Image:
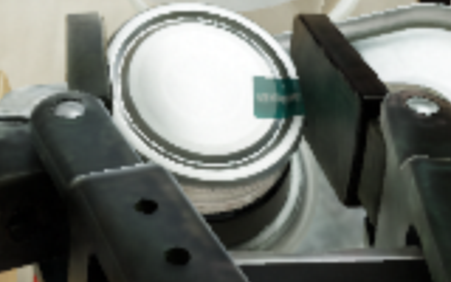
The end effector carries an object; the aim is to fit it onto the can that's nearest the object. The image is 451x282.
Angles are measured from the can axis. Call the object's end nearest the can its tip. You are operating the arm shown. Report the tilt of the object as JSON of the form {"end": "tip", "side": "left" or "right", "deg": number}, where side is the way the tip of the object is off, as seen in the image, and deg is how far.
{"end": "tip", "side": "left", "deg": 12}
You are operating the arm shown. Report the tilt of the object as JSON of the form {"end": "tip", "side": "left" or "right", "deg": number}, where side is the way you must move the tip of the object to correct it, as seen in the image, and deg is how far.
{"end": "tip", "side": "right", "deg": 12}
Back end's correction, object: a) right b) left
b
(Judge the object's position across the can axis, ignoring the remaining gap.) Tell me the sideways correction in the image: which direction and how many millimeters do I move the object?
Right, 2.9 mm
